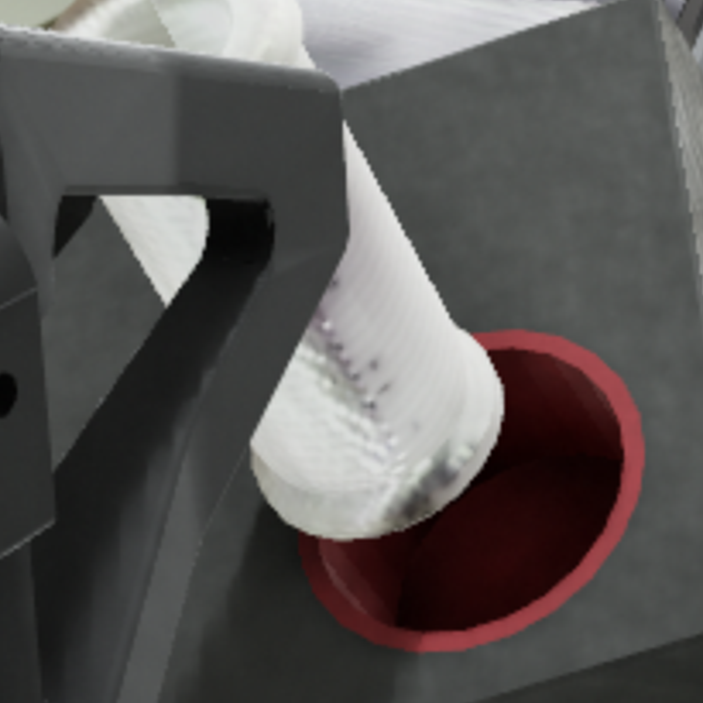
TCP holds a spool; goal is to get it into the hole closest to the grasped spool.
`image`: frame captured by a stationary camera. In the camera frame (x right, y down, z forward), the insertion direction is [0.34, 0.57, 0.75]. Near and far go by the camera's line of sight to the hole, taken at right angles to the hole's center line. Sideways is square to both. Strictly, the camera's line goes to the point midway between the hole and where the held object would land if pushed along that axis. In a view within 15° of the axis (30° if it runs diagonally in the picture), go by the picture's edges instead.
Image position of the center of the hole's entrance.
(469,487)
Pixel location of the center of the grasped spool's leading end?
(385,441)
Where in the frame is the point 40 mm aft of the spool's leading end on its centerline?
(197,125)
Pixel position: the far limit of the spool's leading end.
(331,367)
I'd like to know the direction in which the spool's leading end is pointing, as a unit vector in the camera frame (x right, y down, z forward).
[0.32, 0.65, 0.69]
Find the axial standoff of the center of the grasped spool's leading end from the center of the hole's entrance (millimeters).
3.2 mm
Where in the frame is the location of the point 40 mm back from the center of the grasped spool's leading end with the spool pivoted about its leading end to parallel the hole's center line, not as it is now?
(185,169)
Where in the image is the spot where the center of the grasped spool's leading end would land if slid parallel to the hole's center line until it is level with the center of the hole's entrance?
(400,461)
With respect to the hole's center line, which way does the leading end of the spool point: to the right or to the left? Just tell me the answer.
Left
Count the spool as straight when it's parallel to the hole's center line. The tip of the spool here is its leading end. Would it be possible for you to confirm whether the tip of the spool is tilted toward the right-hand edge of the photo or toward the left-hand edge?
It is tilted toward the left-hand edge.
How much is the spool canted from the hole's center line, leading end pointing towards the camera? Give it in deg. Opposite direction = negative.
5
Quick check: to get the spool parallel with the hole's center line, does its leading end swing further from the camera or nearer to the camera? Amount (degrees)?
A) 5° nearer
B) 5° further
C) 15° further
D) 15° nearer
B
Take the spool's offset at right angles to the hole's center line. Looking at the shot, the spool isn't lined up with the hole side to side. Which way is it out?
Left
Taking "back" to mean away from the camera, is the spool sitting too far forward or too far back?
too far back
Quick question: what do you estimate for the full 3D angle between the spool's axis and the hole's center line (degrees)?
6°
